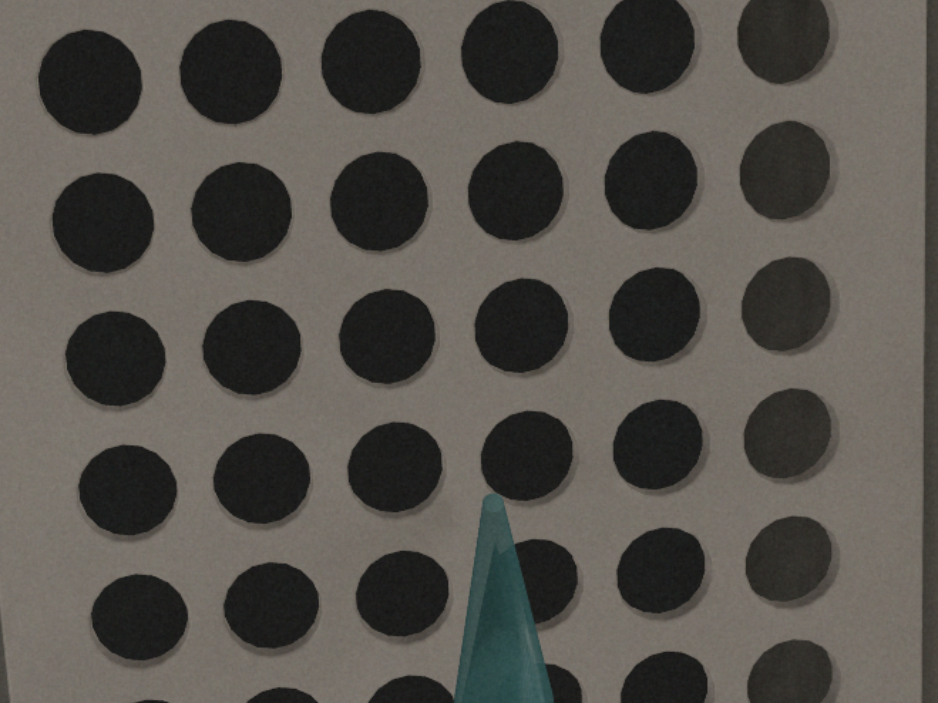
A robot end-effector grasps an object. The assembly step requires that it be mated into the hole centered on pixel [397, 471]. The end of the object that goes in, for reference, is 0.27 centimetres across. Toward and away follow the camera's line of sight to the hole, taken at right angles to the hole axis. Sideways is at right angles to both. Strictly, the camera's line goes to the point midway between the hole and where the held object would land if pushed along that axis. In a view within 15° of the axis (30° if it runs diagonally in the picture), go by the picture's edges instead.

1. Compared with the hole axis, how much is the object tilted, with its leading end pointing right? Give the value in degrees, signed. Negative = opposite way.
+12
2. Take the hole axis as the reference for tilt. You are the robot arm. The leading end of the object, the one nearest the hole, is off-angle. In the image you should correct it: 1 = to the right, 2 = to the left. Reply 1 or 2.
2
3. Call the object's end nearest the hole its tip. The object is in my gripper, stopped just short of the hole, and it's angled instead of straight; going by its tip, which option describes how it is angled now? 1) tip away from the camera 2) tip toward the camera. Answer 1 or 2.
2
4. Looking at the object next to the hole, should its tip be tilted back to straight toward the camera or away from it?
Its tip should be tilted back away from the camera.
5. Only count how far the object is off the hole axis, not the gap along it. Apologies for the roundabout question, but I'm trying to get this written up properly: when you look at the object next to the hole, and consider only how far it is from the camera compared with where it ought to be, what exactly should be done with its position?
Move it closer to the camera
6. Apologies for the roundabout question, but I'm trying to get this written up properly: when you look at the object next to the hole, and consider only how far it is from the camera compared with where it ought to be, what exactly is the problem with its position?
It's too far from the camera
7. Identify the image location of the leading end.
(493, 502)
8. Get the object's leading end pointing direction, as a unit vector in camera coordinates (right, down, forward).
[0.07, -0.37, 0.93]
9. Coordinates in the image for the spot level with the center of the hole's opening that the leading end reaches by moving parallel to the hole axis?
(483, 489)
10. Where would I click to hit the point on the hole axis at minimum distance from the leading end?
(403, 483)
